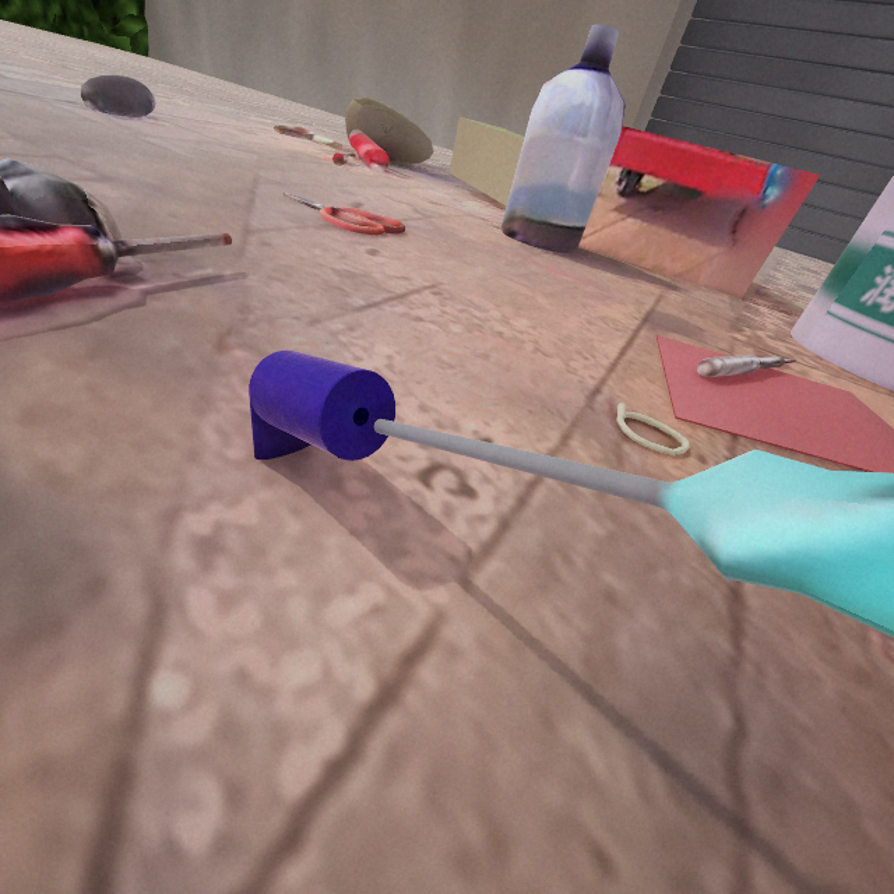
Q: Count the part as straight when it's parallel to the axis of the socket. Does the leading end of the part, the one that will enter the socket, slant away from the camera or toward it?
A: away
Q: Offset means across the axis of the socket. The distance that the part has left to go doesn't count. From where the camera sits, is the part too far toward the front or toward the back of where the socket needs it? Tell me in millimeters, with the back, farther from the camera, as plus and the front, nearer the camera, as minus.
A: +3 mm
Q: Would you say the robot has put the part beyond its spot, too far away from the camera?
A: Yes
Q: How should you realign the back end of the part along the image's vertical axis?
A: Tilt it down
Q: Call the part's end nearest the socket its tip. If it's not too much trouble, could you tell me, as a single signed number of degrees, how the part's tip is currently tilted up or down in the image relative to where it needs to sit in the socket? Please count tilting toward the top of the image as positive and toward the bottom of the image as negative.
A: -4°
